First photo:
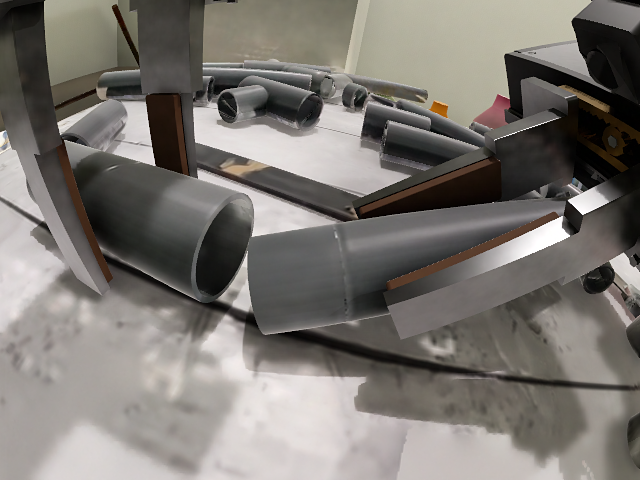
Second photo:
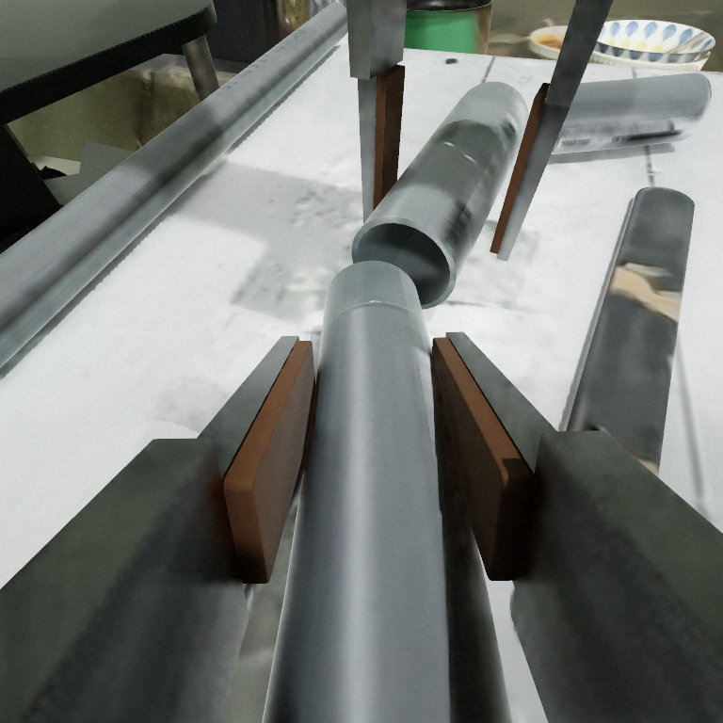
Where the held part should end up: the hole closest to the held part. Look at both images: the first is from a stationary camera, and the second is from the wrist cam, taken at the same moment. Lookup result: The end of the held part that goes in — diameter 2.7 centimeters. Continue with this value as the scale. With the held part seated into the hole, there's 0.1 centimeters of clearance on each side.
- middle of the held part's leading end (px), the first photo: [259, 285]
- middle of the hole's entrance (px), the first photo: [225, 248]
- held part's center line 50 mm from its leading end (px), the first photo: [436, 260]
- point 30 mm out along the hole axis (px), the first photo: [323, 288]
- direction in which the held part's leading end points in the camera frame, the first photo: [-0.99, 0.13, -0.02]
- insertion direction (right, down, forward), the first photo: [-0.93, -0.34, 0.15]
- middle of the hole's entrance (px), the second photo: [401, 267]
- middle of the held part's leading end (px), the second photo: [371, 304]
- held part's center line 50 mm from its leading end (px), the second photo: [374, 440]
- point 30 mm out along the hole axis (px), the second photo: [358, 339]
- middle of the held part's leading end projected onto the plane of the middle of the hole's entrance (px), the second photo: [389, 274]
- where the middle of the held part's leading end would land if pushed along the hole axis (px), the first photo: [218, 267]
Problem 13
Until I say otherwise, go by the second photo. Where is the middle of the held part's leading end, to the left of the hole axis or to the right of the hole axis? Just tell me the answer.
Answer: left
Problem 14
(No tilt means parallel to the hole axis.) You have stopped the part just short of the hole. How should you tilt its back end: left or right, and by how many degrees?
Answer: Left, 16°
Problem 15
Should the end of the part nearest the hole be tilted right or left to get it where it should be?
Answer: right
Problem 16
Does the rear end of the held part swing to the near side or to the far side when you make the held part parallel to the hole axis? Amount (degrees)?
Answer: far side, 24 degrees
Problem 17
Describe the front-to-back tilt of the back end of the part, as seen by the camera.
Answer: Leaning toward the camera
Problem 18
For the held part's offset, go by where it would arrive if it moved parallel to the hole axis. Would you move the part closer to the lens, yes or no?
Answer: Yes
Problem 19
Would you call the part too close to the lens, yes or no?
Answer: No
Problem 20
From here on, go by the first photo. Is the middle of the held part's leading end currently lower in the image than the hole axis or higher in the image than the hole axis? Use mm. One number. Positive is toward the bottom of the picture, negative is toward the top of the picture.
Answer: 5.6
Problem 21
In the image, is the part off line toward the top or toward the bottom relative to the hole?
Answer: Toward the bottom
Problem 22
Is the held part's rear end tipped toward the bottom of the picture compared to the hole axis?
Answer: no
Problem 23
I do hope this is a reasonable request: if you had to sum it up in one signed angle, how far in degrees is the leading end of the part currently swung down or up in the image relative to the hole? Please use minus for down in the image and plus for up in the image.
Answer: -29°
